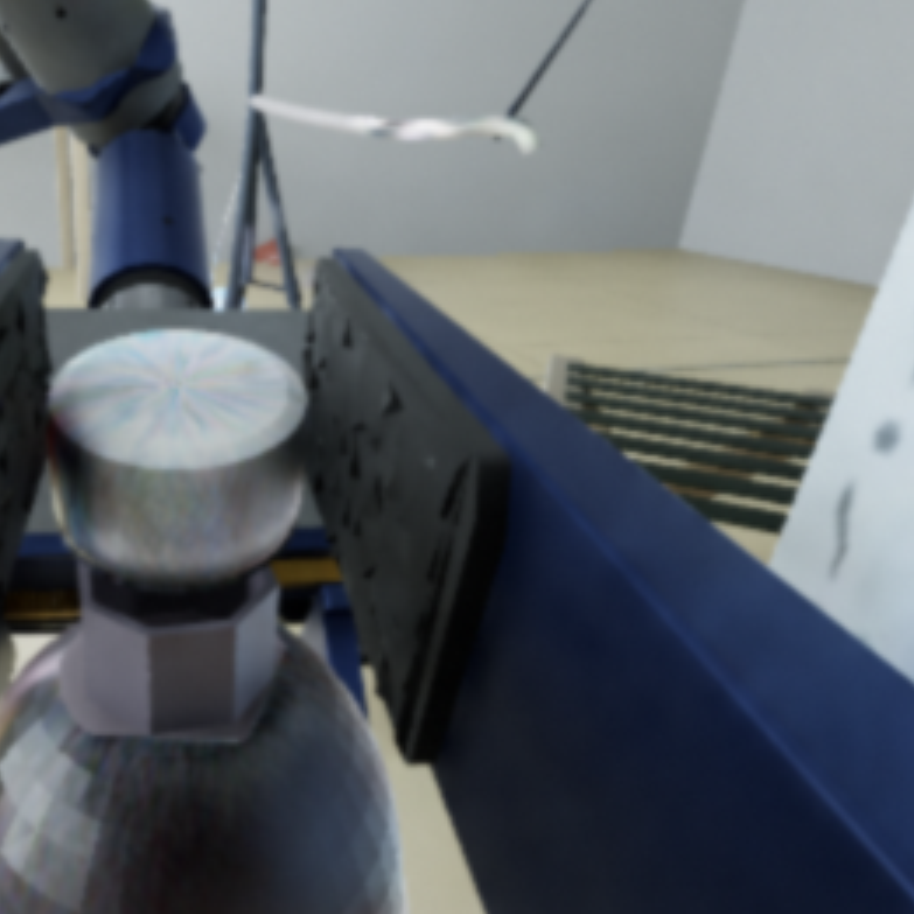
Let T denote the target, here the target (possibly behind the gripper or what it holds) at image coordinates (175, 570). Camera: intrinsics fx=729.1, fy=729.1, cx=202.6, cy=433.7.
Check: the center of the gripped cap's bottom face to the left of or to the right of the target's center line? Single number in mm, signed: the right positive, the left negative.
0.2
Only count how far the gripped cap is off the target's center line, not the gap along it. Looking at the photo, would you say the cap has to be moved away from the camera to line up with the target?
No
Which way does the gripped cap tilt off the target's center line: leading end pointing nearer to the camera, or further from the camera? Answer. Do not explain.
further
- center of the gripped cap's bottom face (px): x=177, y=502
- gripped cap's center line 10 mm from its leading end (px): x=176, y=441
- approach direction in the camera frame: [-0.02, 0.92, 0.39]
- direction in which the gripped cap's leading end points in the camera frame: [-0.02, 0.81, 0.58]
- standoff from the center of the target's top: 6.8 mm
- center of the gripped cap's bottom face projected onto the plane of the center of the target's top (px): x=176, y=546
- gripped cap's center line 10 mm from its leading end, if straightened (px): x=177, y=432
